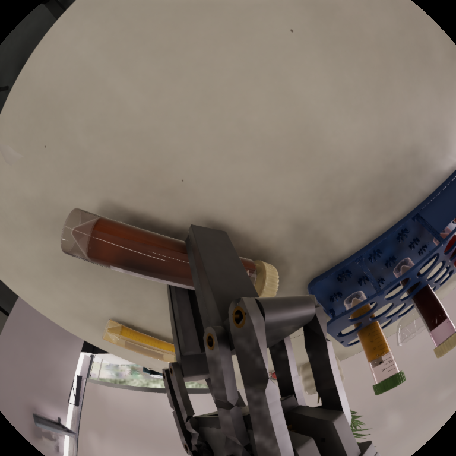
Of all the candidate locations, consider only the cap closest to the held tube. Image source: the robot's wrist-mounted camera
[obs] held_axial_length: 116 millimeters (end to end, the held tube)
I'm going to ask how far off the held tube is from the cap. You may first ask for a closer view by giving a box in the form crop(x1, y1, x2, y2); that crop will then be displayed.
crop(110, 140, 320, 350)
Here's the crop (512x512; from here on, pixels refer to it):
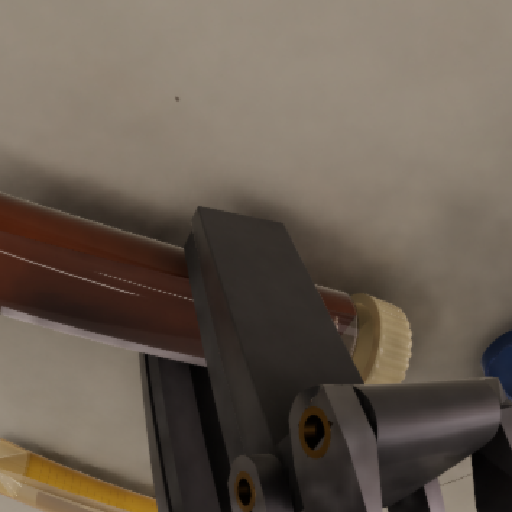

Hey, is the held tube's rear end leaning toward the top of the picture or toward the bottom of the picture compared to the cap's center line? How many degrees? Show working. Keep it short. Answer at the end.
Leading end at (330, 339)
50 mm back along its center line: (156, 299)
If it were straight, that would be at (160, 279)
The difference has a component of 19.5 px toward the bottom of the picture
At about 4.04 px/mm, that's 19.5 / 4.04 = 4.8 mm
Its rear end leans asin(4.8 / 50) = 6° that way, so its leading end points toward the top of the picture
Answer: down, 6°

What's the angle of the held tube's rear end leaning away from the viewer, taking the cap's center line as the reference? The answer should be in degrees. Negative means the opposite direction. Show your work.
If it were straight, the held tube would be seen about 62° from end-on
It's seen about 59° from end-on
Its rear end leans 62 - 59 = 3° toward the viewer, so its leading end points away from the viewer
Answer: -3

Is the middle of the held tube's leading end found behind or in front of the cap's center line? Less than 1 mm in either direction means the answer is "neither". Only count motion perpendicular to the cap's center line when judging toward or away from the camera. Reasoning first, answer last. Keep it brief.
Leading end at (330, 339), cap at (343, 349)
Gap along the axis ≈ 4.9 mm
Pushed straight in, it lands at (345, 343)
Its miss has a component of 0.7 px away from the viewer
Scale that way ≈ 1.75 px/mm
Offset = 0.7 / 1.75 = 0.4 mm
Answer: neither

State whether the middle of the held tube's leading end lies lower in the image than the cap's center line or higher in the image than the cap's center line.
higher

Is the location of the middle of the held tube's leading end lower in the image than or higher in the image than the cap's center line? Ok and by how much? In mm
higher, 1.8 mm

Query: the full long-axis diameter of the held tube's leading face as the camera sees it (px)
97 px

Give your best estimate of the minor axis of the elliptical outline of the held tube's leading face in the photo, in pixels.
50 px

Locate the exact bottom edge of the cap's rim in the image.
(328, 396)

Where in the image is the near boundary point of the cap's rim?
(369, 358)

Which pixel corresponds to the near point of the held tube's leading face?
(357, 346)

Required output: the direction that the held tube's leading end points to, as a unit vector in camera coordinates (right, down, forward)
[0.88, 0.29, 0.38]

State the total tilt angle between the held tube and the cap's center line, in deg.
6°
